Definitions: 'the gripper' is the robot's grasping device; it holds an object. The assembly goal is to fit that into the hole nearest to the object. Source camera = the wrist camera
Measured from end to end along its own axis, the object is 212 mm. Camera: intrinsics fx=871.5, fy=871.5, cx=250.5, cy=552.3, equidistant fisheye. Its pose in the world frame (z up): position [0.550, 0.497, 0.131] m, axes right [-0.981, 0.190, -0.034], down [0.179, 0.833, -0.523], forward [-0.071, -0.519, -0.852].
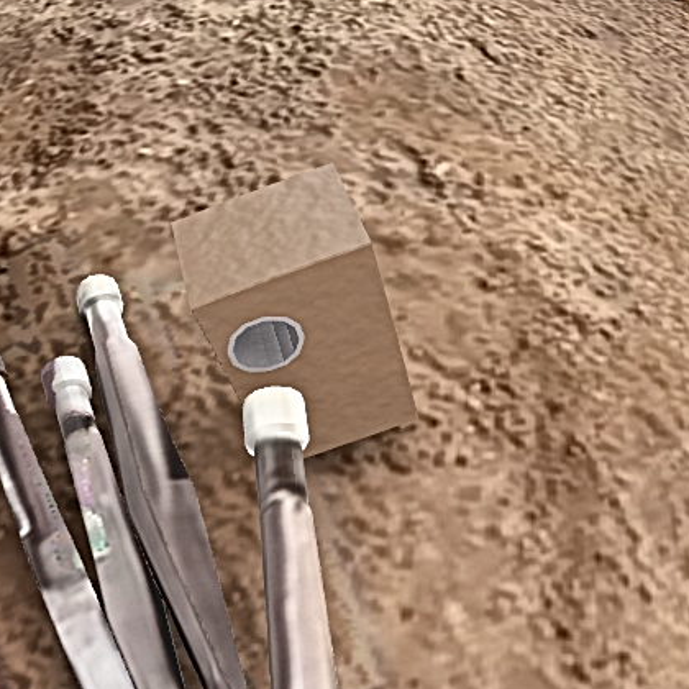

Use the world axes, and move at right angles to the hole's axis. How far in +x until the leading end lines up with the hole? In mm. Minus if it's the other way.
-2.0
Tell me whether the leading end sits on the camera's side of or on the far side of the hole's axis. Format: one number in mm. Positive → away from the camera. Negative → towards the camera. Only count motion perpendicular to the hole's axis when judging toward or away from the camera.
+5.8
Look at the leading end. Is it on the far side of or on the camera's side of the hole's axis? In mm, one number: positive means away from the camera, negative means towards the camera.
+5.8
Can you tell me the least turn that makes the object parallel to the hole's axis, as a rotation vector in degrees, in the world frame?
[3, 0, 7]
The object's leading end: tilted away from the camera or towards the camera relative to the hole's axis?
Towards
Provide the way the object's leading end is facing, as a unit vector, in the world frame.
[-0.12, -0.99, 0.06]
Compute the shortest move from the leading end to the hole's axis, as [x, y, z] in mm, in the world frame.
[-2.0, 0.0, 6.2]
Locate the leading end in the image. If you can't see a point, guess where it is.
(272, 401)
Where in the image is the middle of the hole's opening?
(266, 344)
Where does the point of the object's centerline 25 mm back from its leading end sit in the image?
(279, 464)
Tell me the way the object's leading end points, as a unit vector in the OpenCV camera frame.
[-0.07, -0.88, 0.48]
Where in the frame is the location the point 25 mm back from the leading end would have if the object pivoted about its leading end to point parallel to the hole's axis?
(289, 461)
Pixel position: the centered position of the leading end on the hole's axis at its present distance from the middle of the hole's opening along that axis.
(278, 387)
